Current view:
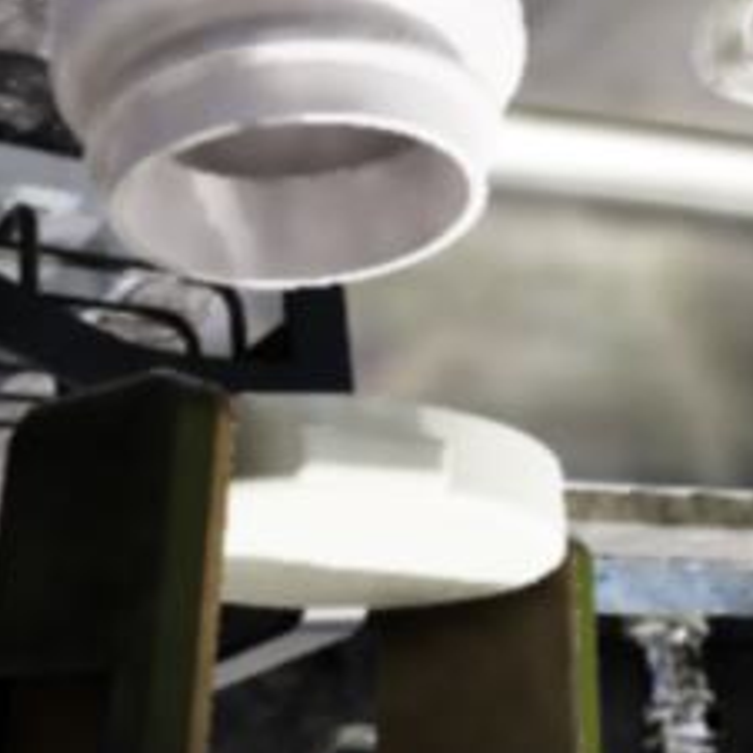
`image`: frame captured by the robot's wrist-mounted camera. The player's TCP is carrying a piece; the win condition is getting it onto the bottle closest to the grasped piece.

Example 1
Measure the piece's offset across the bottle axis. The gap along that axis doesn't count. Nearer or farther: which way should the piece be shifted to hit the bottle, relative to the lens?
Farther
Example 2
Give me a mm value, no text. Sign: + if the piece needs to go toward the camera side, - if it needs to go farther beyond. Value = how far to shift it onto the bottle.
-2.7
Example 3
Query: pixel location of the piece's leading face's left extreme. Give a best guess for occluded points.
(72, 469)
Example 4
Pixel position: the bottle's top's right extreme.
(488, 195)
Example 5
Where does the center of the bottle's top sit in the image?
(297, 211)
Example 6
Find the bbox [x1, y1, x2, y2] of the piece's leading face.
[70, 391, 559, 534]
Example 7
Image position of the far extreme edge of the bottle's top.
(303, 287)
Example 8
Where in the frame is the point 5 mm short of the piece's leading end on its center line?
(312, 528)
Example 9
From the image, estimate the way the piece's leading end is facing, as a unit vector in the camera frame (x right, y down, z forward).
[0.03, -0.91, 0.41]
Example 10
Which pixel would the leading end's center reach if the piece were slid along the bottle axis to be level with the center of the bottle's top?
(291, 198)
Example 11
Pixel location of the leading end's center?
(313, 473)
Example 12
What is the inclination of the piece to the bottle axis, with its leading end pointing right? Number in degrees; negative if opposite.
5
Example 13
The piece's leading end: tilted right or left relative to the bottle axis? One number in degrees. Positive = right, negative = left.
5
